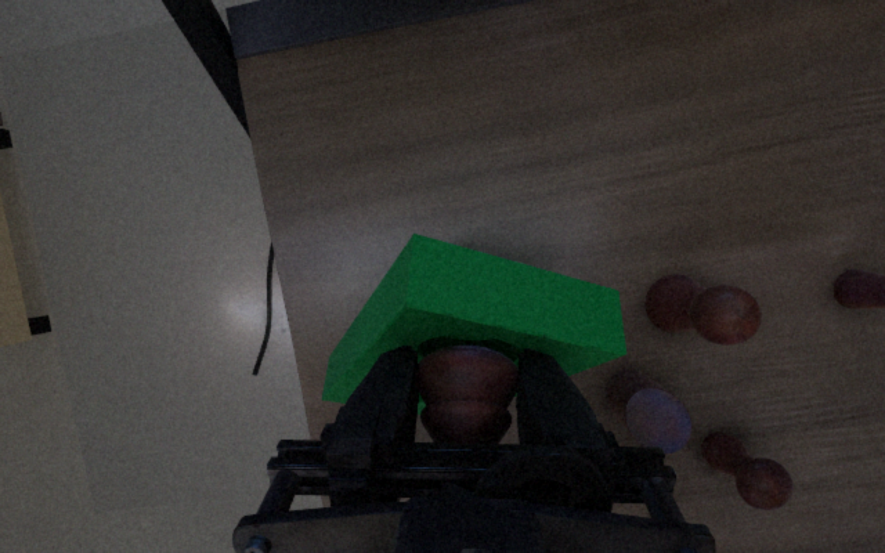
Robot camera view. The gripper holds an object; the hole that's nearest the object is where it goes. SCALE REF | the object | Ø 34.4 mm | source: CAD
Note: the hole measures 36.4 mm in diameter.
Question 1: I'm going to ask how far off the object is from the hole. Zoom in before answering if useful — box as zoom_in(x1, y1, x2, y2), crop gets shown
zoom_in(380, 280, 580, 480)
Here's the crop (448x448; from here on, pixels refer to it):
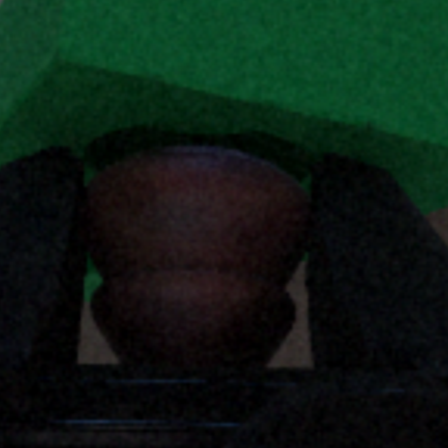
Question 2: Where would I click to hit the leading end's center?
(195, 183)
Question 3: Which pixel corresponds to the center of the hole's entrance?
(197, 163)
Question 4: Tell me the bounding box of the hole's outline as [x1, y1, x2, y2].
[83, 122, 313, 197]
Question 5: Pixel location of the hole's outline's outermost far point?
(196, 197)
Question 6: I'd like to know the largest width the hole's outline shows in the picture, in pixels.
230
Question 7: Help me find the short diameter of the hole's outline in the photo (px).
75
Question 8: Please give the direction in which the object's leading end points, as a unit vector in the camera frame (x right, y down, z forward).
[0.05, -0.83, 0.56]
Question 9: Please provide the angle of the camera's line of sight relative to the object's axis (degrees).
66
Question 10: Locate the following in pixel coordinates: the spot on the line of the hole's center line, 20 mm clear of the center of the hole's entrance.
(192, 291)
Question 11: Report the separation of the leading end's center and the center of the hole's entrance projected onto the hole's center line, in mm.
5.9
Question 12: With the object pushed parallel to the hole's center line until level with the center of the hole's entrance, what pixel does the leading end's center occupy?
(197, 146)
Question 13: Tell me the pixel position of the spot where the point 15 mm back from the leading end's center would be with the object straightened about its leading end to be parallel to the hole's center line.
(191, 285)
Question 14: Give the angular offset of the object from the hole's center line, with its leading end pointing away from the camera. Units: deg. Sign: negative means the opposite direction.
6
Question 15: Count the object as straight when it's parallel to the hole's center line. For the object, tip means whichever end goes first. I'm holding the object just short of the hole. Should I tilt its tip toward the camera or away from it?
Toward the camera.
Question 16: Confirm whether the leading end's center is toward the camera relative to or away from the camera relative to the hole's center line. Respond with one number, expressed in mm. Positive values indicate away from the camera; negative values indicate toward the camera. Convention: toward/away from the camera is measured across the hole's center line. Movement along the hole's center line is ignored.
-8.3
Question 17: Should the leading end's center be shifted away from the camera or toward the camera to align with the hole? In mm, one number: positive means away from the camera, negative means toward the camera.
8.3
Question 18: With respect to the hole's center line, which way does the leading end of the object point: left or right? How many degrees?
1 degree left
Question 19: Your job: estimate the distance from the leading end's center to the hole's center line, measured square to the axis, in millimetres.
8.3
